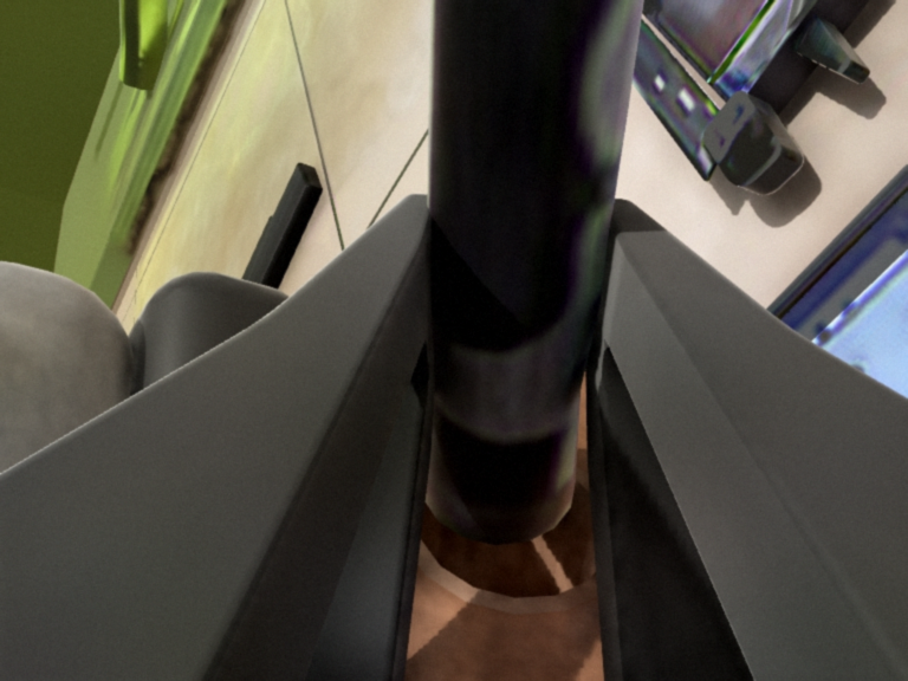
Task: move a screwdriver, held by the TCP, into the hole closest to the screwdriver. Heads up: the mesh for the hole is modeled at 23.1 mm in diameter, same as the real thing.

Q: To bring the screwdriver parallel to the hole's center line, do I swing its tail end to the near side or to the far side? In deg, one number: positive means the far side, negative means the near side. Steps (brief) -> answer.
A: If it were straight, the screwdriver would be seen about 48° from end-on
It's seen about 38° from end-on
Its tail end leans 48 - 38 = 10° to the near side, so its leading end points to the far side
Answer: 10
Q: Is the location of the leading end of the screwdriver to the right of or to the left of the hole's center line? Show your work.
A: Leading end at (497, 486), hole at (513, 519)
Gap along the axis ≈ 2.5 mm
Pushed straight in, it lands at (494, 501)
Its miss has a component of 21.2 px left
Scale that way ≈ 8.24 px/mm
Offset = 21.2 / 8.24 = 2.6 mm
Answer: Left
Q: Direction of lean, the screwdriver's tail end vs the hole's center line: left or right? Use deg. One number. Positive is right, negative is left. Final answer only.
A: -3
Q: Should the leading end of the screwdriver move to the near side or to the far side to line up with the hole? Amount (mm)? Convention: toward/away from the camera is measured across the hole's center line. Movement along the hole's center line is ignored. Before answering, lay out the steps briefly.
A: Leading end at (497, 486), hole at (513, 519)
Gap along the axis ≈ 2.5 mm
Pushed straight in, it lands at (494, 501)
Its miss has a component of 14.4 px to the far side
Scale that way ≈ 5.77 px/mm
Offset = 14.4 / 5.77 = 2.5 mm
Answer: 2.5 mm to the near side
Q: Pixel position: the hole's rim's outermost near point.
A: (501, 595)
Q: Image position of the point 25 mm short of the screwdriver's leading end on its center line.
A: (509, 334)
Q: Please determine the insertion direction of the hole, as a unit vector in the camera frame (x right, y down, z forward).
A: [-0.09, 0.84, 0.54]
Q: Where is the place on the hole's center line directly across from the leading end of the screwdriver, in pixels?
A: (515, 504)
